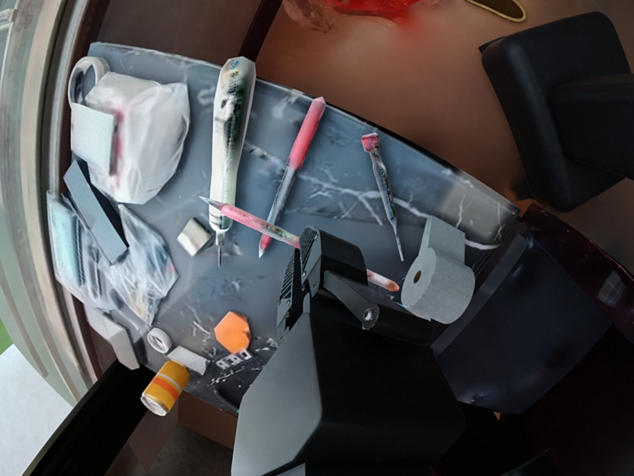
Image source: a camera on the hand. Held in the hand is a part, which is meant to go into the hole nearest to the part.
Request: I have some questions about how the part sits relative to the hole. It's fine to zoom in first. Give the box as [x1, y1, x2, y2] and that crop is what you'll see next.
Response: [350, 240, 450, 340]
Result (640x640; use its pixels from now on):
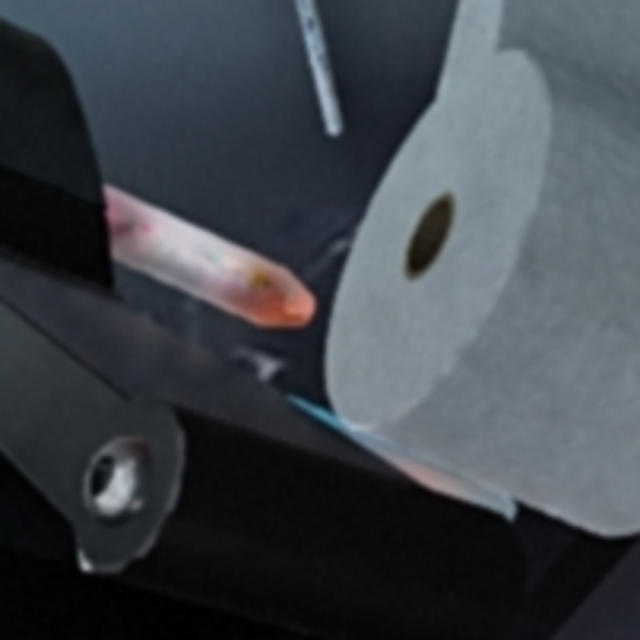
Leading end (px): (304, 311)
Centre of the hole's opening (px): (429, 236)
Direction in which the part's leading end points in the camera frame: [0.89, 0.42, 0.17]
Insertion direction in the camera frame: [0.91, 0.42, 0.00]
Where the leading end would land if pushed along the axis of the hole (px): (397, 352)

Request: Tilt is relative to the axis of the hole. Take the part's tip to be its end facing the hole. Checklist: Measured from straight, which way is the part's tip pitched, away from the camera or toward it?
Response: The tip is pitched 10° away from the camera.

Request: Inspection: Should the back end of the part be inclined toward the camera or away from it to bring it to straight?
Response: The back end should be inclined 10° away from the camera.

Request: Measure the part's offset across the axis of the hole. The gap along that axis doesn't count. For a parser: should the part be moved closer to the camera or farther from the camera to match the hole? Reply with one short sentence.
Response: It should be moved farther from the camera.

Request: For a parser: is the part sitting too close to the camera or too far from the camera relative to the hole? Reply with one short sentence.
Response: It is too close to the camera.
